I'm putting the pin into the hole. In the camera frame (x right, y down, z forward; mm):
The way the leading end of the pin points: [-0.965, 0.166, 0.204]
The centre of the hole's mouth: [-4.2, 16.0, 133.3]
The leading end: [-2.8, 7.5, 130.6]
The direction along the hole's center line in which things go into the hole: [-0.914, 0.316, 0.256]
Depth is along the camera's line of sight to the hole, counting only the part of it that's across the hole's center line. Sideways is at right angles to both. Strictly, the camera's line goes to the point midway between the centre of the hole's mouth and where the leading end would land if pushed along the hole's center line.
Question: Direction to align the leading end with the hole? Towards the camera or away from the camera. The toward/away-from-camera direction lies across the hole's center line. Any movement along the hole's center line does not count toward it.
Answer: Away
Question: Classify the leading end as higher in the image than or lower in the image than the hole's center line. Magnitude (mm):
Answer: Higher, 7.4 mm
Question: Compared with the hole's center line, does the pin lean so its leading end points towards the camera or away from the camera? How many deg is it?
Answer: Towards, 4 degrees
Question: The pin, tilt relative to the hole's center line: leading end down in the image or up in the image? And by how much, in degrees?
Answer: Up, 9 degrees
